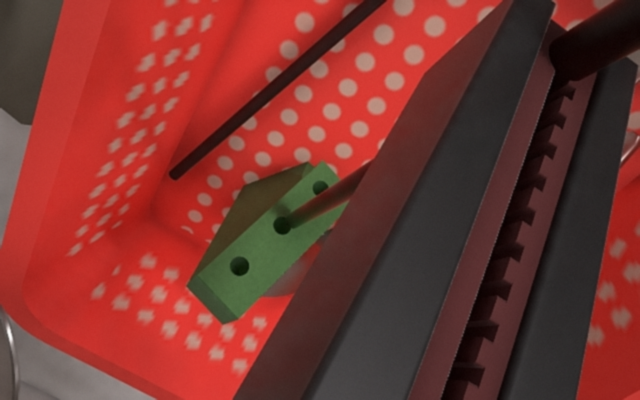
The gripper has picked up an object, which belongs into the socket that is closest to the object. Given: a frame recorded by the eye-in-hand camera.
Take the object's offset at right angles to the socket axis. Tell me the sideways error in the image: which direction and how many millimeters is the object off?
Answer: Right, 2.9 mm
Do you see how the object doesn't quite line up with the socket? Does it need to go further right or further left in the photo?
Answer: It needs to go further left.
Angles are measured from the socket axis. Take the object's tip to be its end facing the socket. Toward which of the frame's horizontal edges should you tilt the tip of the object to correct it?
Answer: Toward the bottom edge
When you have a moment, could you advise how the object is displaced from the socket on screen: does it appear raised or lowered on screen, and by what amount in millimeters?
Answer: Raised, 1.3 mm
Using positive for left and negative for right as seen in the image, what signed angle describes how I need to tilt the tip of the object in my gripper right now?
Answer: 3°
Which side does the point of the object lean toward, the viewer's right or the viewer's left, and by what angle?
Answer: The viewer's right, 3°
